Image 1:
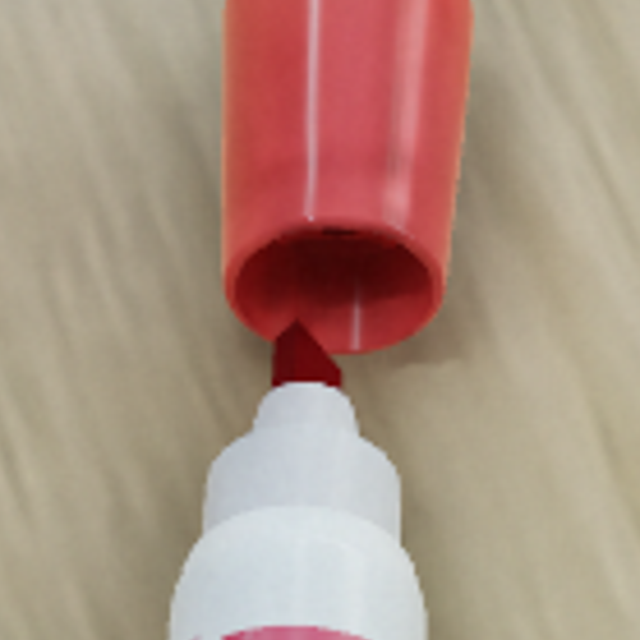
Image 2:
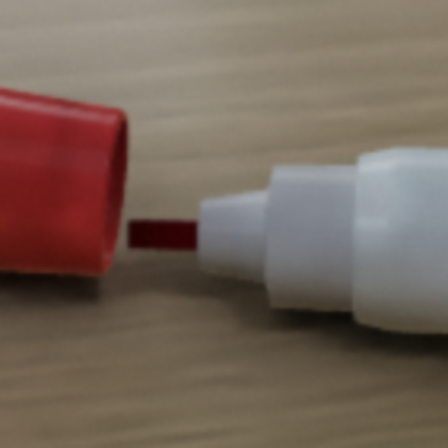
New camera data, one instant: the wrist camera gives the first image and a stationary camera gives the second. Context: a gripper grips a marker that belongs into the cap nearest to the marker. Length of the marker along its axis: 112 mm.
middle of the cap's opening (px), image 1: [333, 290]
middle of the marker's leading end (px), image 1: [299, 336]
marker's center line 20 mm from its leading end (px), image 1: [290, 567]
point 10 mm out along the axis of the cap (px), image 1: [326, 413]
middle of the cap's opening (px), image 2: [115, 193]
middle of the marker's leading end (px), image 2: [130, 233]
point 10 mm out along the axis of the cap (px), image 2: [224, 205]
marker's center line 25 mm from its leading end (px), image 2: [407, 240]
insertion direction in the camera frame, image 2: [-0.99, -0.11, 0.09]
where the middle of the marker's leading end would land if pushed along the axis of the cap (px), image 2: [110, 231]
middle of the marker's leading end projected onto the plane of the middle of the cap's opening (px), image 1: [300, 315]
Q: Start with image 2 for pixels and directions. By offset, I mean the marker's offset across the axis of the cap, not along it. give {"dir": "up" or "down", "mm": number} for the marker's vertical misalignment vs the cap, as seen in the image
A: {"dir": "down", "mm": 4}
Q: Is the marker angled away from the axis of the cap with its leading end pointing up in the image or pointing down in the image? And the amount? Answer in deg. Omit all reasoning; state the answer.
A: down, 5.3 deg
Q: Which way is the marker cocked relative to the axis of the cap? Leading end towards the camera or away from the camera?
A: away
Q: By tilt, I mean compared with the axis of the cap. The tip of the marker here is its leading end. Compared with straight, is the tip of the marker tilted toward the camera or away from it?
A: The tip is tilted 3.3° away from the camera.
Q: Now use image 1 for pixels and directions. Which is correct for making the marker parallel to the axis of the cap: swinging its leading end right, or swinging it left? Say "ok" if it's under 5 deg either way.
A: ok
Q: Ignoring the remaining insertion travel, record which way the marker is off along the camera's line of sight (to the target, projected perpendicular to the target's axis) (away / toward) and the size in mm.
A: Away, 3 mm
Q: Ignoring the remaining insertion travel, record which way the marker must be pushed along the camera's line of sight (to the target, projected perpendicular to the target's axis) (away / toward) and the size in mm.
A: Toward, 3 mm
